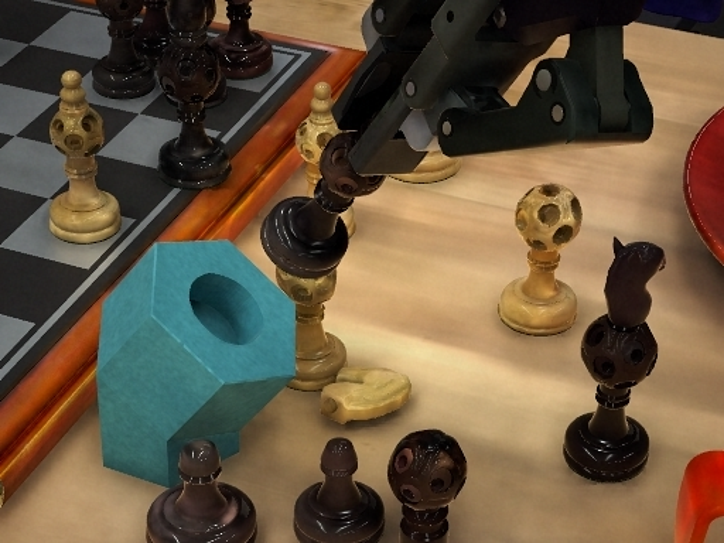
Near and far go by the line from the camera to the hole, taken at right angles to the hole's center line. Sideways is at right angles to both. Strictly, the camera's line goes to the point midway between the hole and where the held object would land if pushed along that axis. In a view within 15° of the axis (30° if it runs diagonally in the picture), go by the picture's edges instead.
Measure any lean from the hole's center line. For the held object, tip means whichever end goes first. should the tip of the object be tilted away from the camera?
no
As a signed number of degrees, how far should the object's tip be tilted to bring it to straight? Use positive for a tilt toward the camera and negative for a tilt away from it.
+10.5°
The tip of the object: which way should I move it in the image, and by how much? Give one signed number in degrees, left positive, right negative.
6.9°
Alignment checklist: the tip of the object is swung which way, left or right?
right
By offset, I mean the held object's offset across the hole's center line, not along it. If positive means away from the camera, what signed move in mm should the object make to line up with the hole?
+8.7 mm
